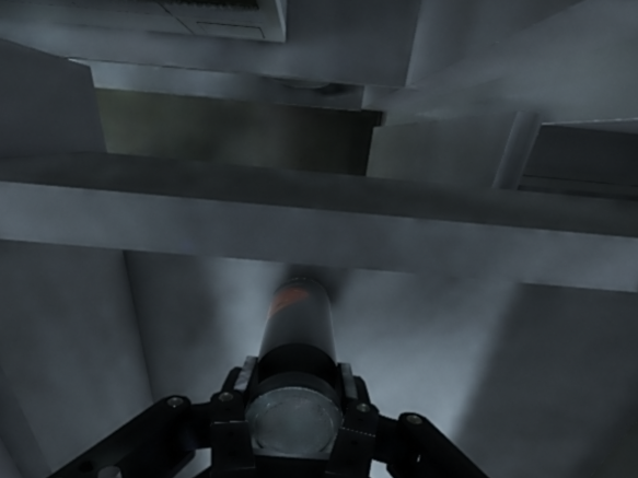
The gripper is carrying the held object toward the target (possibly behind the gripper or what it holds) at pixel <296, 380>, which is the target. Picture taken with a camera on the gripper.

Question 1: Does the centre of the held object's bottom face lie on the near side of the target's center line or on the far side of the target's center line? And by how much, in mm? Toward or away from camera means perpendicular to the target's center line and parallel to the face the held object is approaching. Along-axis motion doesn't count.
Far side, 2.1 mm
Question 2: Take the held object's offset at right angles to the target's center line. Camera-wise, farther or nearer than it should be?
Farther
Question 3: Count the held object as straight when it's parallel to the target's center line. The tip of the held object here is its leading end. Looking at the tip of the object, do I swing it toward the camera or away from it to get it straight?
Toward
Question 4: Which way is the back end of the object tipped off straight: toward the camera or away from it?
The back end is tipped toward the camera.
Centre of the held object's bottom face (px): (294,412)
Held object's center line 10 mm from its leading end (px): (293,426)
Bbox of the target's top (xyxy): [254, 342, 338, 412]
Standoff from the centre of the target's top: 22.0 mm
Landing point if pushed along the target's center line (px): (295,383)
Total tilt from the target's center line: 4°
